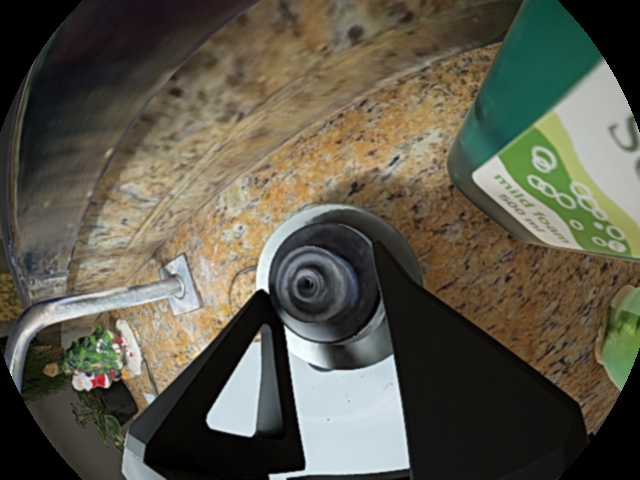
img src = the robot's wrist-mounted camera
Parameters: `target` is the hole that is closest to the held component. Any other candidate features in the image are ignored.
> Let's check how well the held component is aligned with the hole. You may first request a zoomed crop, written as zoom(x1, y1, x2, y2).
zoom(220, 140, 480, 400)
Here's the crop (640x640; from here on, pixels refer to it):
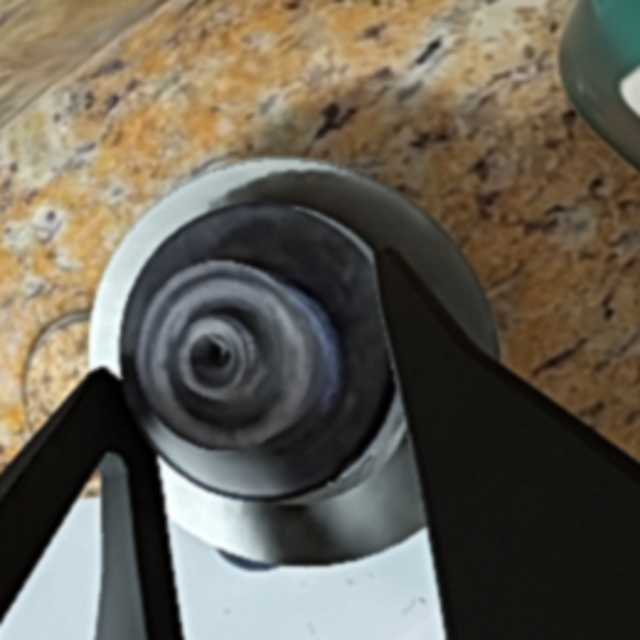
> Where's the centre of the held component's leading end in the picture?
(259,352)
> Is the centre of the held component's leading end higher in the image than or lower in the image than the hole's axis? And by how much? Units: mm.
higher, 7 mm
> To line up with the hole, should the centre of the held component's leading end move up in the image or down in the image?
down
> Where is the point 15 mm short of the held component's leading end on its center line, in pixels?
(222,356)
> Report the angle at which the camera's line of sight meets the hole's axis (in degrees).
22°
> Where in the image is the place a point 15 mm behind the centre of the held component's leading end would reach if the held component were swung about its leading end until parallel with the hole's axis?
(228,374)
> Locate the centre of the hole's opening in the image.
(274,380)
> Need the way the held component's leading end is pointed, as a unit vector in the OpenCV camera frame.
[0.38, 0.13, 0.92]
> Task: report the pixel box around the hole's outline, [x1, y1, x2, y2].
[150, 242, 414, 504]
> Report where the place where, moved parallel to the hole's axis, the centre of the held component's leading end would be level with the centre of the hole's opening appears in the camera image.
(272,342)
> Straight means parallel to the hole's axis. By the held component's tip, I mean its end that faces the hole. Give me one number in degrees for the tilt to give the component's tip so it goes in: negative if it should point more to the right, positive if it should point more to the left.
+4°
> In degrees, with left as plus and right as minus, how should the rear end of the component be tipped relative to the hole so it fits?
-4°
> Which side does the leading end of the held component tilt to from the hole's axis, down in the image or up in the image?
down
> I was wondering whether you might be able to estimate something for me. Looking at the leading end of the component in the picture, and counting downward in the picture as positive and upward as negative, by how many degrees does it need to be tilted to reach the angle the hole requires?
-10°
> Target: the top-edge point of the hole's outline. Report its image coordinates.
(275,241)
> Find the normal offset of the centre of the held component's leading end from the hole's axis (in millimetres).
7 mm
